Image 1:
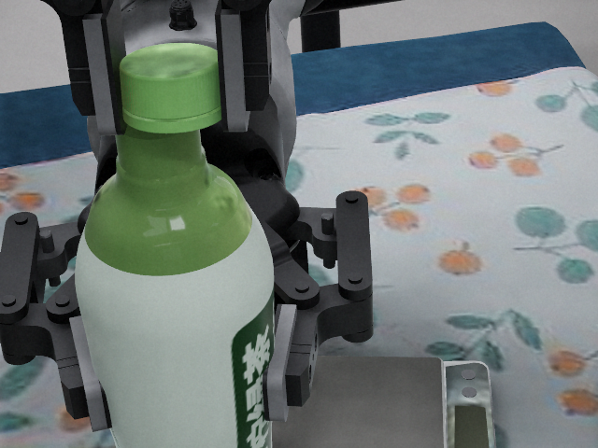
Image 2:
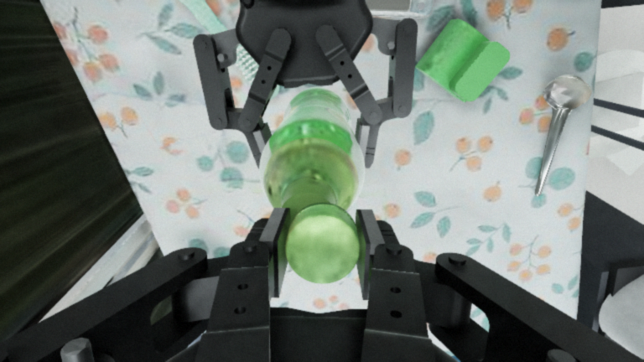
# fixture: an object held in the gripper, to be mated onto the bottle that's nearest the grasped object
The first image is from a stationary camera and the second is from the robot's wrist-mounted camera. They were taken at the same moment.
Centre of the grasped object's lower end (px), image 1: [175, 113]
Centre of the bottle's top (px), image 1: [155, 116]
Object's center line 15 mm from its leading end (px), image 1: [171, 64]
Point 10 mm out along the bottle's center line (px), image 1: [151, 87]
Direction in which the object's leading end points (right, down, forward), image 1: [0.04, 0.89, 0.44]
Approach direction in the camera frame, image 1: [0.05, 0.80, 0.60]
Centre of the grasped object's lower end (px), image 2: [322, 235]
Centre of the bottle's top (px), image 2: [307, 218]
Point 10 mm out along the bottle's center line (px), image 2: [306, 229]
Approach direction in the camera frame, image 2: [0.02, -0.38, 0.92]
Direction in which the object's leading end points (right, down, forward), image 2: [0.01, -0.21, 0.98]
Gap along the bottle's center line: 4 mm
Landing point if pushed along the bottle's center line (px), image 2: [323, 230]
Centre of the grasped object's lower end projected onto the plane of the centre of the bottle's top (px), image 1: [177, 126]

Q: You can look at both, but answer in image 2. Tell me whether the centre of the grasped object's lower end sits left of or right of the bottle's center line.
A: Right

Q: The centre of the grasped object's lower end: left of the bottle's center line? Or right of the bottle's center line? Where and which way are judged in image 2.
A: Right

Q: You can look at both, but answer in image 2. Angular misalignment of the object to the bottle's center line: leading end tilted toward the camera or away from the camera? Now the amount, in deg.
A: Away, 10°

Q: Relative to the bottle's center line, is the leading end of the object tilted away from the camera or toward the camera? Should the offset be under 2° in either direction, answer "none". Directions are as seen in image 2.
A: Away

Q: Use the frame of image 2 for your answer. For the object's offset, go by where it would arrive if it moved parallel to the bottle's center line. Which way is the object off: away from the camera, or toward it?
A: away

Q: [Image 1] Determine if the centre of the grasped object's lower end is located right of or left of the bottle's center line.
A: Right
